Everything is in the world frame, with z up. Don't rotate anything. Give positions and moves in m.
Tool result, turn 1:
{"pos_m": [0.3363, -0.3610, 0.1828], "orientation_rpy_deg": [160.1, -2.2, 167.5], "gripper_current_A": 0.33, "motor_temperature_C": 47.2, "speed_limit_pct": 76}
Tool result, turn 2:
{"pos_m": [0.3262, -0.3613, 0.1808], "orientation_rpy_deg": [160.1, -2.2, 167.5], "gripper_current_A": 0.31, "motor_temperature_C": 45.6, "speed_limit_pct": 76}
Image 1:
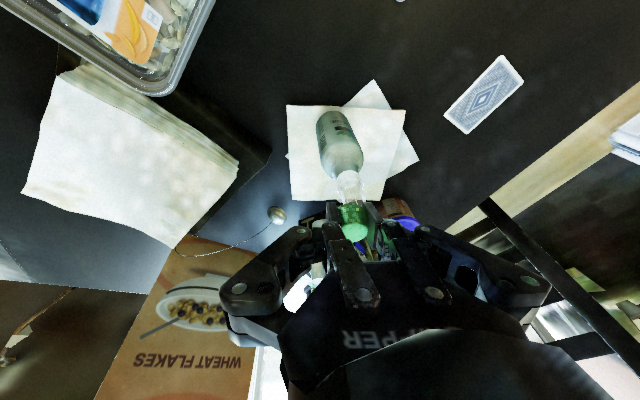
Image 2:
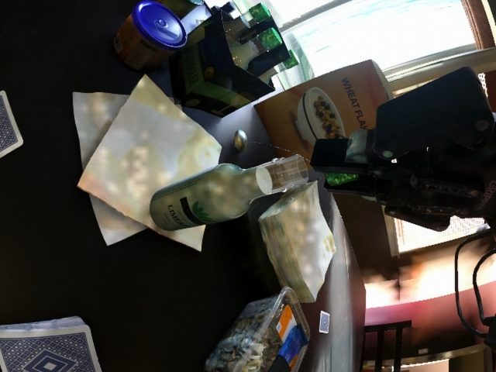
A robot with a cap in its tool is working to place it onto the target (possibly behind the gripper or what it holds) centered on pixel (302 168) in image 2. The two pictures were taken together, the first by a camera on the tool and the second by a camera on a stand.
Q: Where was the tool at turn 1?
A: [0.3363, -0.3610, 0.1828]
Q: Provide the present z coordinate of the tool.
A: 0.1808
